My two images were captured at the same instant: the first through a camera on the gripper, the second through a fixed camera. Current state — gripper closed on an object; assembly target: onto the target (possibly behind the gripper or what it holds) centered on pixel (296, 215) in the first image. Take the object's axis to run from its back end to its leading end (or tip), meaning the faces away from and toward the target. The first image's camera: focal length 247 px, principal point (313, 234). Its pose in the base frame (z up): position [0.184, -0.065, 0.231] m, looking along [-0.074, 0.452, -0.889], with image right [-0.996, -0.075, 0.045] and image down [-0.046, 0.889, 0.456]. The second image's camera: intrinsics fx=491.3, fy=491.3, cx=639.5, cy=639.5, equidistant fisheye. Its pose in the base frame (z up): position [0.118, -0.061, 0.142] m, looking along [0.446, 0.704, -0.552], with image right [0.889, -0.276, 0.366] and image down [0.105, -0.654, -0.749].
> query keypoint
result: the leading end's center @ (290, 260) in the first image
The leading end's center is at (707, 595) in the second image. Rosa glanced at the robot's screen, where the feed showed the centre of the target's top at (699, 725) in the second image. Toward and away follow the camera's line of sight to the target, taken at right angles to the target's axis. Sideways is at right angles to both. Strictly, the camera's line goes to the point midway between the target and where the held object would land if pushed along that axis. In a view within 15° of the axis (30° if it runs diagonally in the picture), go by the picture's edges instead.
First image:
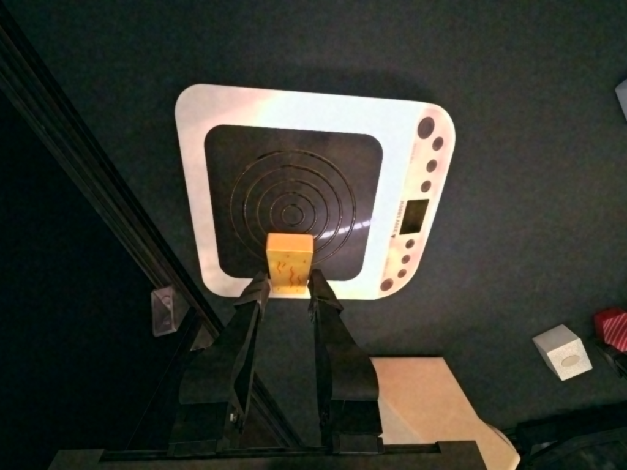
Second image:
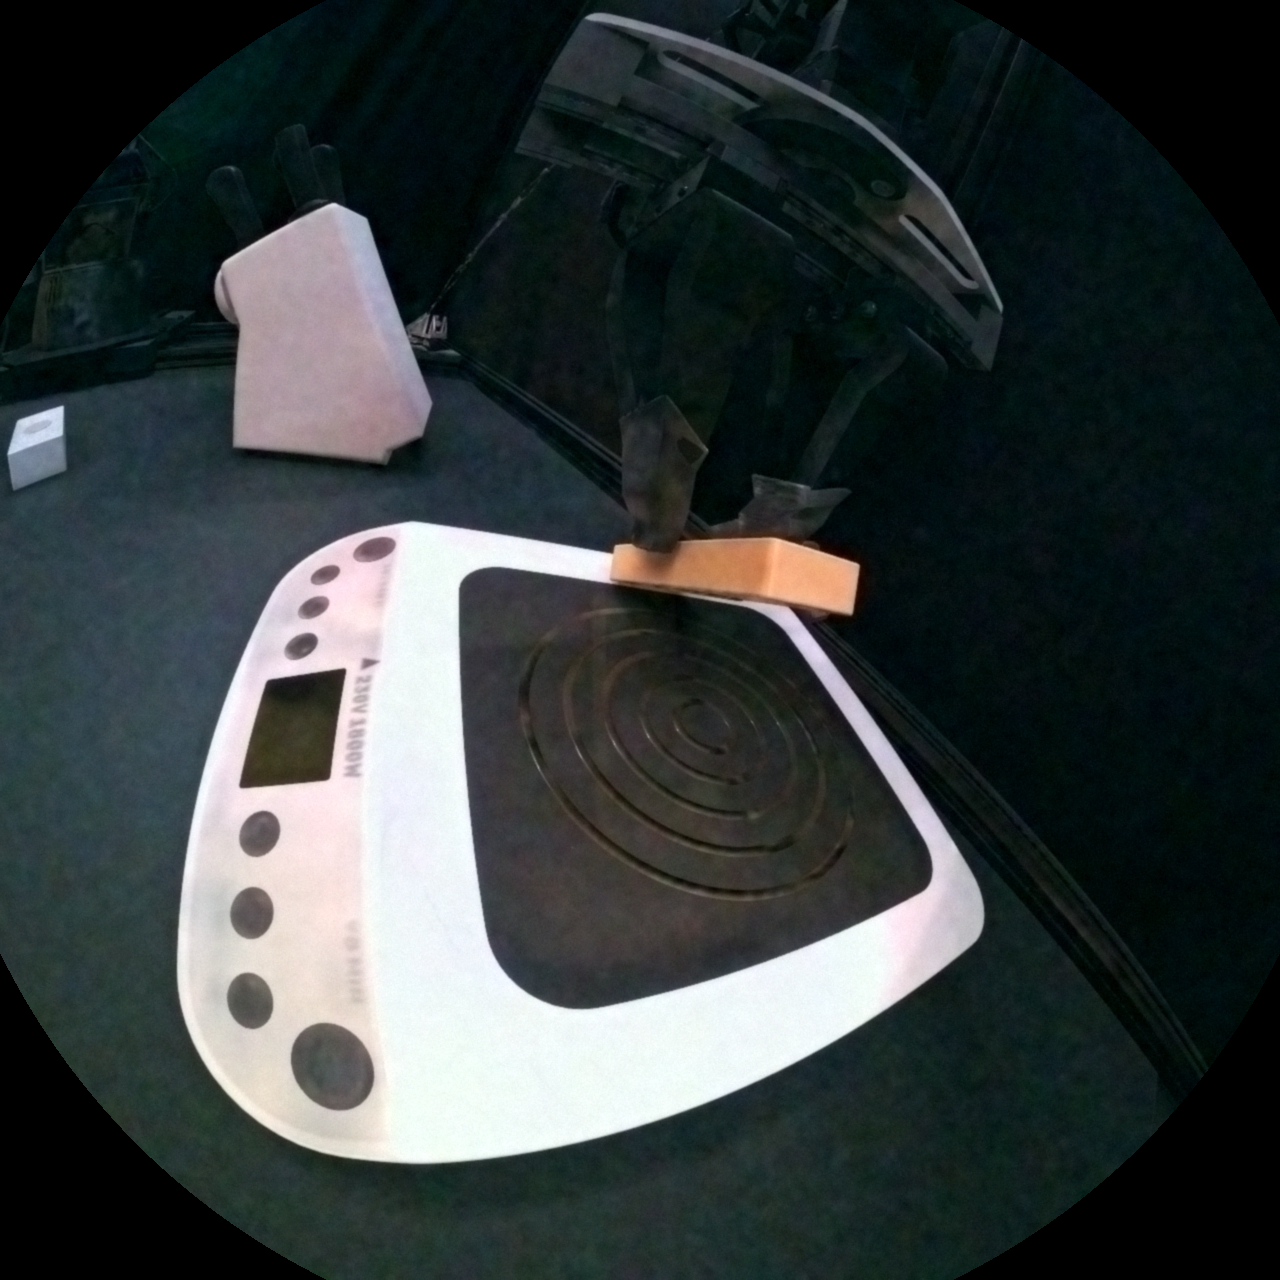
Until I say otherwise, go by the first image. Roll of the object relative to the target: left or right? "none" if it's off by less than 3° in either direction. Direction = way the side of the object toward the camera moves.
none

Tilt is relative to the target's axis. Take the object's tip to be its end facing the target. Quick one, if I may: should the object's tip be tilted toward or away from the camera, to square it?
Away

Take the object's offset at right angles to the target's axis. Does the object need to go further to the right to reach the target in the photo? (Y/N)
Y

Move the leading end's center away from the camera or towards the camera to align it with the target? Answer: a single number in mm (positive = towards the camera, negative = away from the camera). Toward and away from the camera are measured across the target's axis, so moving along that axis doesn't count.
25.1

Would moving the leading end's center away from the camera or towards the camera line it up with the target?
towards

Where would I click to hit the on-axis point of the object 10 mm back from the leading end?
(289, 274)

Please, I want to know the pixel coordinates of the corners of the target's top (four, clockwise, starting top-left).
(166, 80), (425, 100), (377, 300), (204, 297)

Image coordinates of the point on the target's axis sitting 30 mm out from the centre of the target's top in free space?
(295, 234)

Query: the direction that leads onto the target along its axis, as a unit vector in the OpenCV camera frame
[-0.05, -0.46, 0.89]

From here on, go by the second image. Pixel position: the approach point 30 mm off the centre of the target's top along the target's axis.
(762, 629)

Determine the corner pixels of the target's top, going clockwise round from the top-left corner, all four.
(402, 518), (775, 586), (1002, 919), (396, 1170)

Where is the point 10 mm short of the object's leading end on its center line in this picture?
(713, 556)

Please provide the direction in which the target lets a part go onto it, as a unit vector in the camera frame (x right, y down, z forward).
[-0.37, 0.75, 0.55]

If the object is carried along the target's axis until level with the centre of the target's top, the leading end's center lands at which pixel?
(674, 655)

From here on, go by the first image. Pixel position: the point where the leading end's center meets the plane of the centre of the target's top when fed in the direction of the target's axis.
(291, 245)

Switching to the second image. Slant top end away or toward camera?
toward
